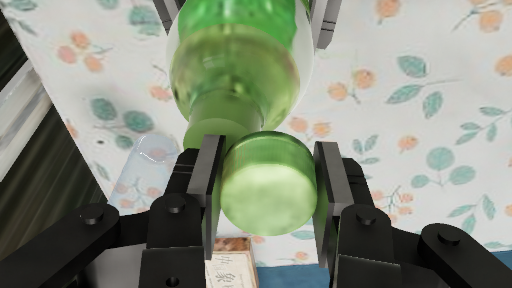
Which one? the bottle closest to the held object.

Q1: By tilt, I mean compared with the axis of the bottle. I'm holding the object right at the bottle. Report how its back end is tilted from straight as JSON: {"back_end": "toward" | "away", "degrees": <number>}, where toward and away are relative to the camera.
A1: {"back_end": "toward", "degrees": 6}
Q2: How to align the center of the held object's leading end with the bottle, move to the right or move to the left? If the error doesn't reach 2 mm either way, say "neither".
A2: left
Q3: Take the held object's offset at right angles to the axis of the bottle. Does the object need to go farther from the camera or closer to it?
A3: Closer to the camera, by 1.3 mm.
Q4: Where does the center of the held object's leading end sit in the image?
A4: (268, 168)
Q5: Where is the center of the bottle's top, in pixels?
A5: (220, 148)
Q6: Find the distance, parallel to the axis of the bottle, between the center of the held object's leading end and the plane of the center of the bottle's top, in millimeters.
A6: 4.6 mm
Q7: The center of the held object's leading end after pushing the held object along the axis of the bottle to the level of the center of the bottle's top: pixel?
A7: (269, 159)
